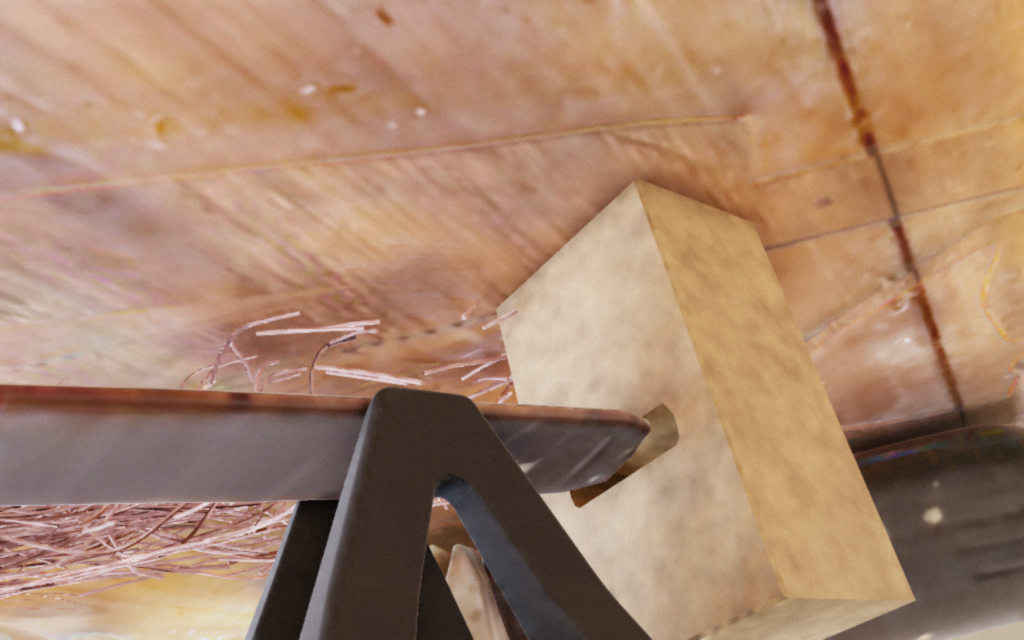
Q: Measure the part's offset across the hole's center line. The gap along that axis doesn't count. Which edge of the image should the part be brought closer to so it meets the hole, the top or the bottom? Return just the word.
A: bottom
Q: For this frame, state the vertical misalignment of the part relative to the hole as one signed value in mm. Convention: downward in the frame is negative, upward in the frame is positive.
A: +0.7 mm
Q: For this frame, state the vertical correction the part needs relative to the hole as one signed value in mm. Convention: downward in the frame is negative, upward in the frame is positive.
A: -0.7 mm
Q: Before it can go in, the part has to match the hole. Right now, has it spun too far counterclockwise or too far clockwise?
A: counterclockwise
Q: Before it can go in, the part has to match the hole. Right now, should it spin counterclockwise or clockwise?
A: clockwise
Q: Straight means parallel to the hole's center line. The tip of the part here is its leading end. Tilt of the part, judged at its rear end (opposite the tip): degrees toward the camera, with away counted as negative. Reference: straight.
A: -3°
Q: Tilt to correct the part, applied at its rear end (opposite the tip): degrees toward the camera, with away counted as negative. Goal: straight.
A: 3°
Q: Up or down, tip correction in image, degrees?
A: Down 6°
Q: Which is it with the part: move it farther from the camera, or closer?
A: Move it farther from the camera, 3.4 mm.
